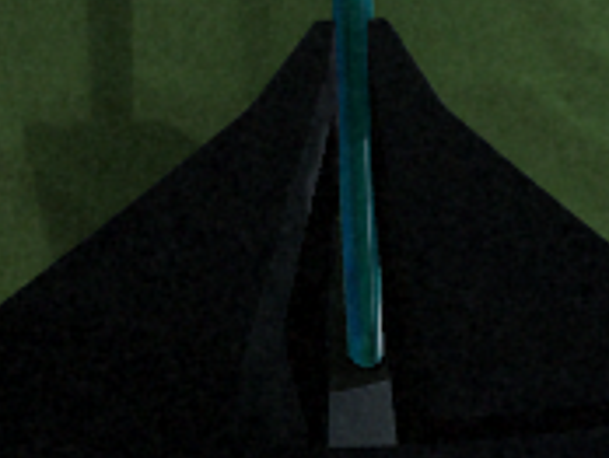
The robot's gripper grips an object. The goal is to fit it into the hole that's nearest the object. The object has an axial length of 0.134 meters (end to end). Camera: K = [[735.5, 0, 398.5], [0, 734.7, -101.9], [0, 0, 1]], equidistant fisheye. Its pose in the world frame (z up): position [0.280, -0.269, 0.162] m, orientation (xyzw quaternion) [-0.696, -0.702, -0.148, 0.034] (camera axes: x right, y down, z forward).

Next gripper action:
Tilt the object's tail end 5.4° toward the camera, pivoting on its leading end. Move the object 2.6 mm away from the camera. Then push it straight in.
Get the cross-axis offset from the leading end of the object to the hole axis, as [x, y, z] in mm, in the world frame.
[0.0, 0.7, -2.5]
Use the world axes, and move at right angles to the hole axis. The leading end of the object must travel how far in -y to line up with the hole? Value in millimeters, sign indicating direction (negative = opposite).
-0.7
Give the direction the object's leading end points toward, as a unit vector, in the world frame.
[1.00, 0.02, 0.09]
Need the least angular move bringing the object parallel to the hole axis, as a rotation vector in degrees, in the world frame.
[0, 5, 1]
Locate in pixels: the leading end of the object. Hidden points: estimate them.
[365, 356]
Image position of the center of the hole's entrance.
[367, 356]
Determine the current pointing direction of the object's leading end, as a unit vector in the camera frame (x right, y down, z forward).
[0.02, 1.00, 0.08]
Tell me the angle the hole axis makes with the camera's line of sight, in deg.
44.5
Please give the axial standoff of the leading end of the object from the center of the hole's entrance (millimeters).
2.7
